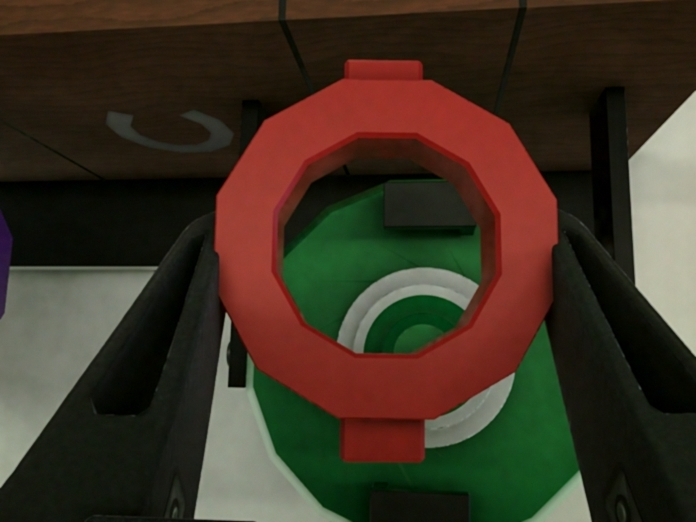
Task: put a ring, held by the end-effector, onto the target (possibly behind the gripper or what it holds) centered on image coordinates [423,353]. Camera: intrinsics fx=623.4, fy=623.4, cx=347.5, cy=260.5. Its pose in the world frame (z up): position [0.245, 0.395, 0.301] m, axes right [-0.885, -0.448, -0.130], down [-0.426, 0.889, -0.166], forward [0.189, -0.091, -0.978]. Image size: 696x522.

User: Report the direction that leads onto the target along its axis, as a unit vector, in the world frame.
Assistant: [0.00, 0.00, -1.00]

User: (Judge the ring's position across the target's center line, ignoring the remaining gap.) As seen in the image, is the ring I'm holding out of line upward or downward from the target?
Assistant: upward

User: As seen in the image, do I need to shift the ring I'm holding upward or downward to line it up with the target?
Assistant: downward

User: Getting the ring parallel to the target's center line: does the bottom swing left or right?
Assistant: Right

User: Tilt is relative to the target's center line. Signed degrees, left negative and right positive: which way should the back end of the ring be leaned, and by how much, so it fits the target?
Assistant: -8°

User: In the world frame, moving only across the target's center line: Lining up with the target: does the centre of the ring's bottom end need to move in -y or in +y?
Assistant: +y

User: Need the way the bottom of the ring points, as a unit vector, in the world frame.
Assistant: [0.13, 0.04, -0.99]

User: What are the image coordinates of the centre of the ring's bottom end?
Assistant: (381, 254)

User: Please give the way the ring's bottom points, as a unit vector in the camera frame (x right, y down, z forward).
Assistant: [-0.01, 0.14, 0.99]

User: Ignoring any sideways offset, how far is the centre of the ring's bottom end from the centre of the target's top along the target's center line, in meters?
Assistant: Unclear from nearly end-on: roughly 0.017 to 0.033 m. A look from the side would settle it.

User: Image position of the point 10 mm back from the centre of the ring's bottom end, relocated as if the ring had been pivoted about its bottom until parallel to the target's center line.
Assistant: (377, 244)

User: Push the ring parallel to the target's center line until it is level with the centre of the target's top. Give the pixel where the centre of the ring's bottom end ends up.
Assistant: (390, 273)
